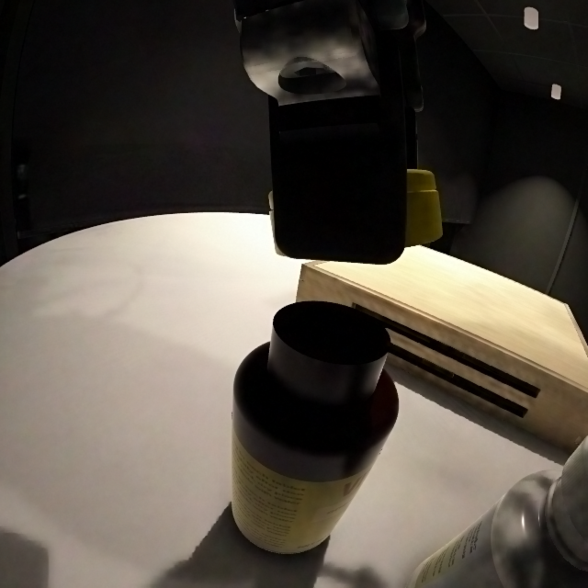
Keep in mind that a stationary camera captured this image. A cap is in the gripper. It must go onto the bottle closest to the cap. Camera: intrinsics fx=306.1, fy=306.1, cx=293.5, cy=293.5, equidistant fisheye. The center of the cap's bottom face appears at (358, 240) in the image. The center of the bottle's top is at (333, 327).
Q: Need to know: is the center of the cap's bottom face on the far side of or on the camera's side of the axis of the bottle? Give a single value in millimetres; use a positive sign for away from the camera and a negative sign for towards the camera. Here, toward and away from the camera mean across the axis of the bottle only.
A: 1.0
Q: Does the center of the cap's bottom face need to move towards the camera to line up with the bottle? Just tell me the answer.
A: yes
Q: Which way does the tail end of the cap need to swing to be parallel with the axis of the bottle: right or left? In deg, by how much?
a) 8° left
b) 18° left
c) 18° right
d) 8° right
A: c
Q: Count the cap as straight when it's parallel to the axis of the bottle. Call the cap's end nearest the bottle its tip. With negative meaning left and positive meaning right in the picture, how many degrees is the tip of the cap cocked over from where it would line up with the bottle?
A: 18°
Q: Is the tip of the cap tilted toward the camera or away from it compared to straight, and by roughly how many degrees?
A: Toward the camera, 5°
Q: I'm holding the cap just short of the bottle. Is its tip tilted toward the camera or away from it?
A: Toward the camera.
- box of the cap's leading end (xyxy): [275, 229, 442, 258]
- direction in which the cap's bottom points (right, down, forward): [0.15, 0.95, 0.27]
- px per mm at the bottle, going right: 3.8
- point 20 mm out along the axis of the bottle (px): (348, 256)
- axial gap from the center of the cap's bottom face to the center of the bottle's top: 24.1 mm
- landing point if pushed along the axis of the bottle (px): (339, 327)
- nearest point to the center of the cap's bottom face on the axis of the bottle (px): (352, 240)
